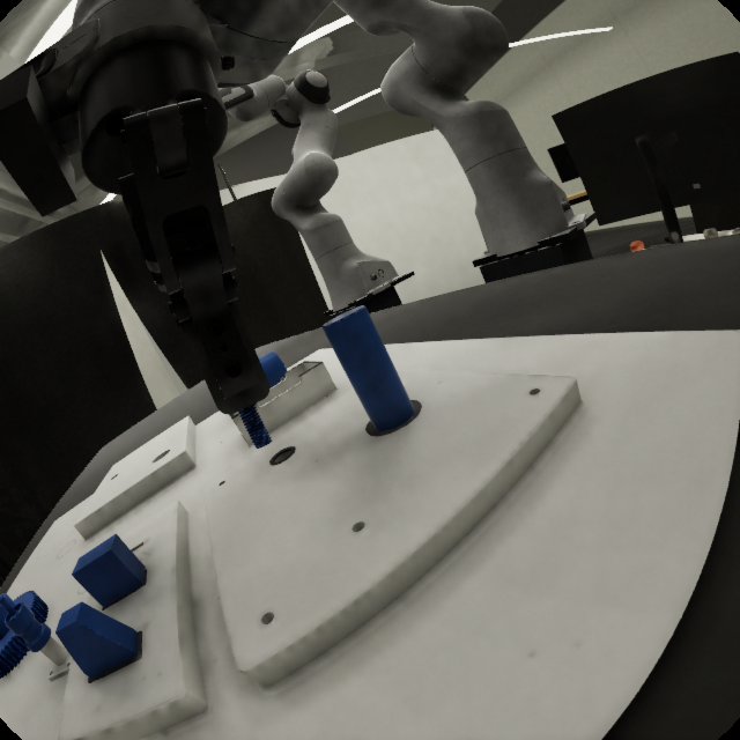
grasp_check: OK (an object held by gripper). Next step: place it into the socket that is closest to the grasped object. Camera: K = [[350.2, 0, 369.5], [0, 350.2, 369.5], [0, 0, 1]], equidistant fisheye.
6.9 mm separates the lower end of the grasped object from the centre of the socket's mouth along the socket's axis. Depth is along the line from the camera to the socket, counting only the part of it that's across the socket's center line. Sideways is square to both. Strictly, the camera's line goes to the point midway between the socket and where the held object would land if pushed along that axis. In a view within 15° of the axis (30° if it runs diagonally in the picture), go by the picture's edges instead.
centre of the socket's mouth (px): (282, 455)
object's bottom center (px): (264, 444)
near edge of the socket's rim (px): (284, 458)
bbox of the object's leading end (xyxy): [255, 440, 272, 449]
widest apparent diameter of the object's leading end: 19 px
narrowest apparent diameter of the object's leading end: 4 px
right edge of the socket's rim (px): (291, 449)
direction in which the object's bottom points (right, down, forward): [0.40, 0.91, 0.12]
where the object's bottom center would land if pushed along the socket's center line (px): (272, 457)
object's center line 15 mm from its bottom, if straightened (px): (245, 414)
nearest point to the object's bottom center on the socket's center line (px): (273, 442)

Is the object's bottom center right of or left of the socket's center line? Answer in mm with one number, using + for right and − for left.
-4.0

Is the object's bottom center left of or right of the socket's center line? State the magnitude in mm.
left, 4.0 mm

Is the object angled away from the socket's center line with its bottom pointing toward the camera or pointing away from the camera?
toward

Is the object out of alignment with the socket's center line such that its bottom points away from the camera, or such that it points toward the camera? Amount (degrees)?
toward, 6°

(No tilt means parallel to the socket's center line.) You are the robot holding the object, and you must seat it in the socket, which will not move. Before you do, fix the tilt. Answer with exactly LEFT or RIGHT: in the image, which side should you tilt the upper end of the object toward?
LEFT

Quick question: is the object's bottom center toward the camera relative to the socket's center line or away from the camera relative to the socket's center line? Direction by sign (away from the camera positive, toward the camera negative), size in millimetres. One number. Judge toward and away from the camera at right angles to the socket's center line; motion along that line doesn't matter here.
4.2

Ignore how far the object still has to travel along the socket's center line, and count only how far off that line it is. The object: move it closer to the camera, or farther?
Closer
